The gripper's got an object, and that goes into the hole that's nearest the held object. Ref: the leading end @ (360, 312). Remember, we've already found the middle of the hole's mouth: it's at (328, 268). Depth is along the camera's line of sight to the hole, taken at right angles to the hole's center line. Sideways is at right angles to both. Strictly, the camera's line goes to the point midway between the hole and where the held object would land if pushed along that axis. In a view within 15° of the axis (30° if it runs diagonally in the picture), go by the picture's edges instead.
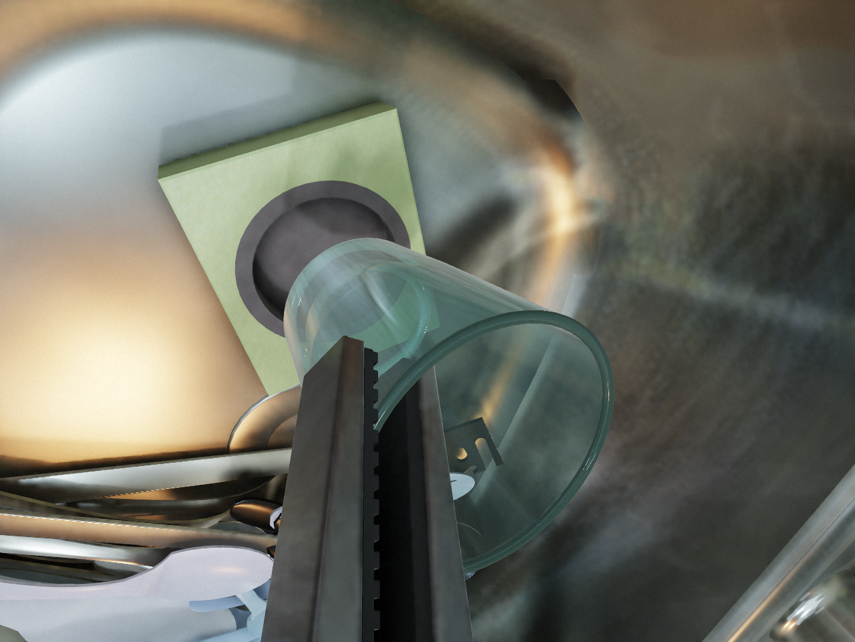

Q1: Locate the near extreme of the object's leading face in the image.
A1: (323, 249)

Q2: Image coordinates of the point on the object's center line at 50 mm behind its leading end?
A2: (418, 373)

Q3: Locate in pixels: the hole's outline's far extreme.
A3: (358, 320)

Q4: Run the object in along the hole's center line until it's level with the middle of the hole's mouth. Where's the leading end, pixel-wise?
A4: (337, 272)

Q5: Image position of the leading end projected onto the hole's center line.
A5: (351, 307)

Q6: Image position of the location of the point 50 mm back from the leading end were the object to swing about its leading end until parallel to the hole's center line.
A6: (407, 393)

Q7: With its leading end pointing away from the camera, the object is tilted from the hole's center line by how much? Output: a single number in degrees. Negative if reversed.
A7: +4.9

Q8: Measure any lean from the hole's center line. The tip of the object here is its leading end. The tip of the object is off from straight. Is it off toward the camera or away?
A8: away

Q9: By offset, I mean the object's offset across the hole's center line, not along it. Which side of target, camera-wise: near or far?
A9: Far.

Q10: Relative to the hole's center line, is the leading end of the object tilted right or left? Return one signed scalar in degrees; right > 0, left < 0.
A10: -6.5
